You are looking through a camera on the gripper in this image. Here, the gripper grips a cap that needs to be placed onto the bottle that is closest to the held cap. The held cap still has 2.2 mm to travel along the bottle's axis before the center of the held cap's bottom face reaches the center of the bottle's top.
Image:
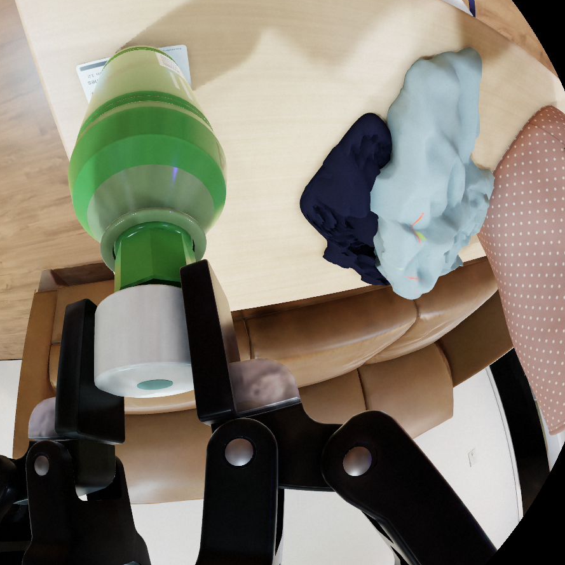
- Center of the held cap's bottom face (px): [149, 313]
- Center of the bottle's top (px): [157, 301]
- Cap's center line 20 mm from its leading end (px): [154, 382]
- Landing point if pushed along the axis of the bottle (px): [148, 306]
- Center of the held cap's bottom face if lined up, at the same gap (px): [158, 308]

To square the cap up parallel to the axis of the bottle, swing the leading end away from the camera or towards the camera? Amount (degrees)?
Away, 2°

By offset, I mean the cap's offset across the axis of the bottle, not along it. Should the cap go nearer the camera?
Yes

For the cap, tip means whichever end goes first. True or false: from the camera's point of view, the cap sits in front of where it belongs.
False
